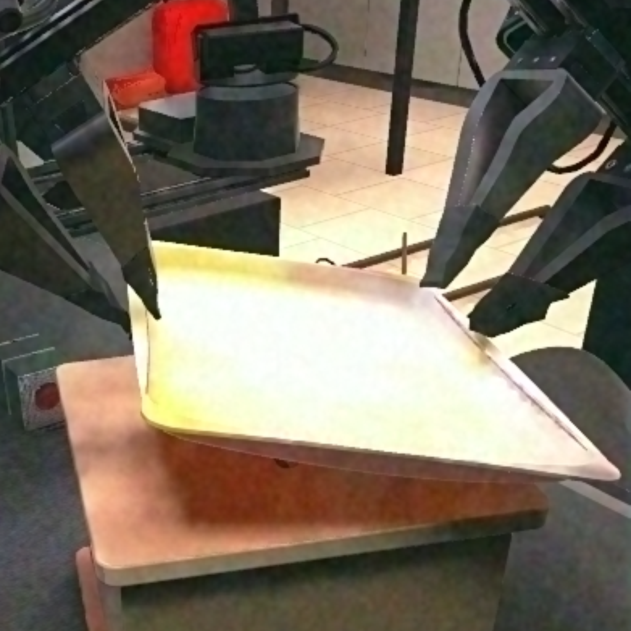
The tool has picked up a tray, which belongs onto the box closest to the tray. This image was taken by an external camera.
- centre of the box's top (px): [268, 424]
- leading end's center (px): [311, 360]
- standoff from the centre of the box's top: 20 mm
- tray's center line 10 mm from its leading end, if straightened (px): [312, 335]
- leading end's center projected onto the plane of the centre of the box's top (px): [308, 407]
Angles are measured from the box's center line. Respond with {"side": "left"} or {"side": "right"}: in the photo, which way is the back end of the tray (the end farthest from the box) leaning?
{"side": "right"}
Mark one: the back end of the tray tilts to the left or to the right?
right
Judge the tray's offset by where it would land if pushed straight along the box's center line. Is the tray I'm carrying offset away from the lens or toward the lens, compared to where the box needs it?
It's offset away from the lens.
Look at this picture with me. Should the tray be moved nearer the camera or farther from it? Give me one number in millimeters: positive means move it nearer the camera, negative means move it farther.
+14 mm
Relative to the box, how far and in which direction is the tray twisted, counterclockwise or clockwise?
It's twisted 7° clockwise.
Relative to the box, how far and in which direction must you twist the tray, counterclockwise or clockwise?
Twist it 7° counterclockwise.
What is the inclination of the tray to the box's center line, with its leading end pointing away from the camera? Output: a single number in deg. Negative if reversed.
-7
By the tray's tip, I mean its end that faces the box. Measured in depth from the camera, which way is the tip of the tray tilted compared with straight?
Toward the camera
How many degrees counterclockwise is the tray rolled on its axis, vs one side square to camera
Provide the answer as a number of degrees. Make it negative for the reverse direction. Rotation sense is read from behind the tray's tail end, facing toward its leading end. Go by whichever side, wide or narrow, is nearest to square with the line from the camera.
+16
